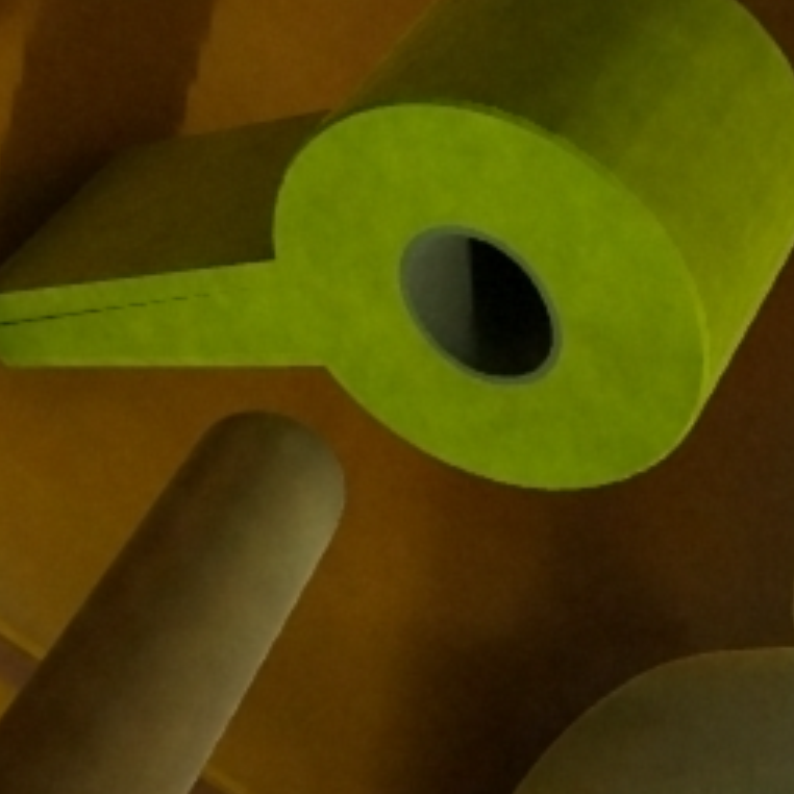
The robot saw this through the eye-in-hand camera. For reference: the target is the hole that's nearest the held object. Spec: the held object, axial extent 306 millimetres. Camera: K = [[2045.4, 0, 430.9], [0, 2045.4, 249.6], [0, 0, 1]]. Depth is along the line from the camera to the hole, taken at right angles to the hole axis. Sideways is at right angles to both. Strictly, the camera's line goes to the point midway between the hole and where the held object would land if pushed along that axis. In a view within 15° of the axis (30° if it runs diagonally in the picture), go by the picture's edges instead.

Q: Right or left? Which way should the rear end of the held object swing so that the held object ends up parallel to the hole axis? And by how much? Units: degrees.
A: 4° left
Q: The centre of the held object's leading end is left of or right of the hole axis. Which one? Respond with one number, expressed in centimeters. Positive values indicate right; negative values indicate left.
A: -0.50
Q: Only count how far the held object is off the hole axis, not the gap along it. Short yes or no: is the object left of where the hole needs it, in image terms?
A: Yes
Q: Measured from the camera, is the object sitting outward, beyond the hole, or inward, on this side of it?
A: Outward
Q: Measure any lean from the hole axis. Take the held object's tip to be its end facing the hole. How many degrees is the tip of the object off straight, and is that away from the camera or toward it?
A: 11°, away from the camera
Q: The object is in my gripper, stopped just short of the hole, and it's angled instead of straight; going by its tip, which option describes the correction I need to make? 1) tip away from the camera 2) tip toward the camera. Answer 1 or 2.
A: 2
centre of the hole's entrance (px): [479, 307]
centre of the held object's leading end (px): [282, 460]
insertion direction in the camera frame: [0.44, -0.56, 0.70]
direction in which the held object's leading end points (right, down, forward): [0.30, -0.49, 0.82]
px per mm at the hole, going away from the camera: 8.9
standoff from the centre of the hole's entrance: 1.85 cm
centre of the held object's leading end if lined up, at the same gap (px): [369, 458]
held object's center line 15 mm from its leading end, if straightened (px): [174, 600]
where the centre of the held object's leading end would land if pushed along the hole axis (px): [395, 313]
